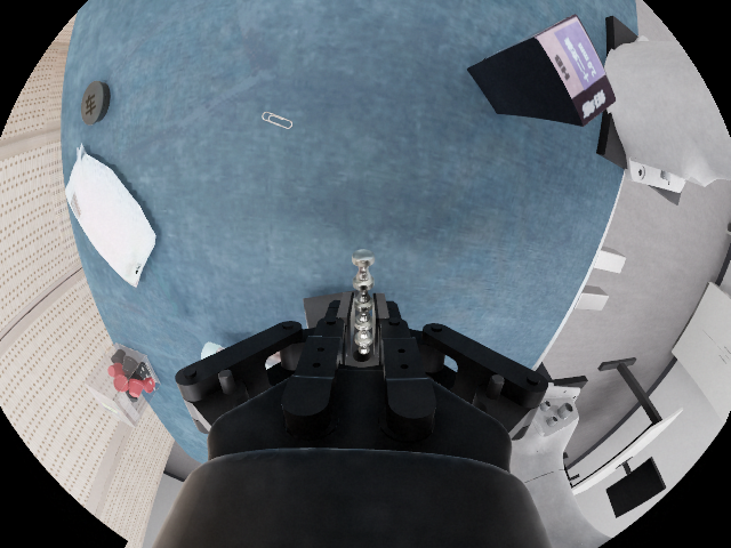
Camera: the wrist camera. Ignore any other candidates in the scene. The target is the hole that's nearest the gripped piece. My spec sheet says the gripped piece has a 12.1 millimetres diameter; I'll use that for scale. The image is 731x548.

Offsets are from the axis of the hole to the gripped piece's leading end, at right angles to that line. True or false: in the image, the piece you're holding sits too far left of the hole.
False
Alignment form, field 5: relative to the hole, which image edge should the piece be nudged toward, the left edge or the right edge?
Left edge
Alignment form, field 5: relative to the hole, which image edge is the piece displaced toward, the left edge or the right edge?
Right edge
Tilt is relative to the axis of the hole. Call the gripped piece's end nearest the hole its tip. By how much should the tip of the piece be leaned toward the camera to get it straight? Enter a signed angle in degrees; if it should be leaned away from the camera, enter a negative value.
6°
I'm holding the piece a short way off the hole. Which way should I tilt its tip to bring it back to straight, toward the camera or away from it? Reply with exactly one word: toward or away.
toward
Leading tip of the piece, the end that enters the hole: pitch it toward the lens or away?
Toward the lens
